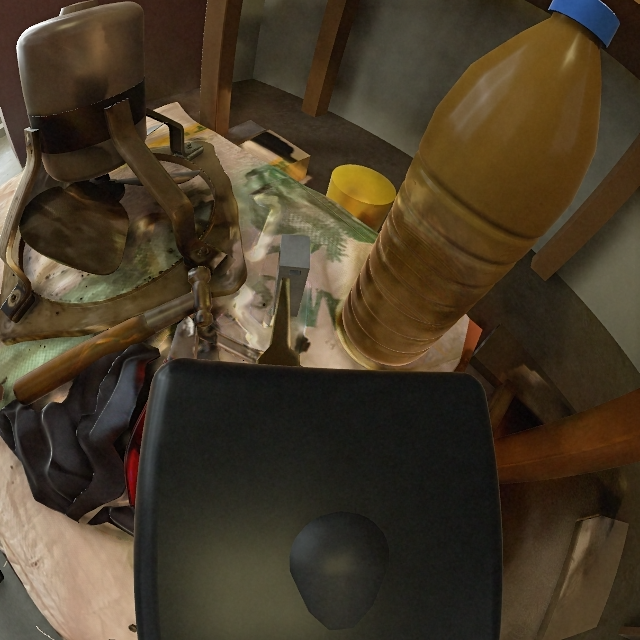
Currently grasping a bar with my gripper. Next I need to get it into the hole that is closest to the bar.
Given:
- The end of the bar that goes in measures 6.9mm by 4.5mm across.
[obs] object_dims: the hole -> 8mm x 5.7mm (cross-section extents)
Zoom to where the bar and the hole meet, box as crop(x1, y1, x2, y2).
crop(220, 240, 320, 340)
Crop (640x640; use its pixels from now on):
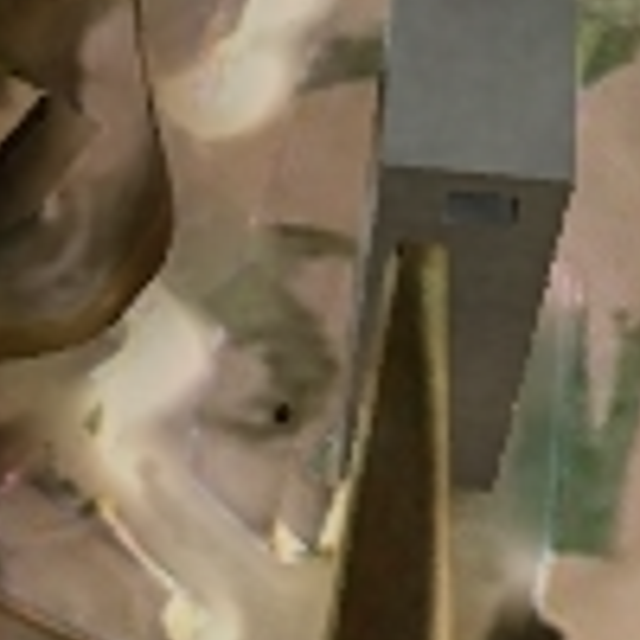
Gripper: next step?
Twist the bar 16 deg anticlockwise, as seen from its rear end. Move the bar 6.6 mm to the right and 6.7 mm further from the camera. Then slide it straight in.
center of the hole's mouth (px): (480, 209)
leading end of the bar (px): (416, 253)
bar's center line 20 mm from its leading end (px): (404, 417)
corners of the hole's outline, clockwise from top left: (447, 189), (520, 197), (513, 228), (441, 221)
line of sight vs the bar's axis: 54 deg
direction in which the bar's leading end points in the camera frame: [0.00, -0.87, 0.49]
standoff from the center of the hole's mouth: 11.4 mm
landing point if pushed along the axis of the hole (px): (421, 168)
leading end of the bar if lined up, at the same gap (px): (478, 293)
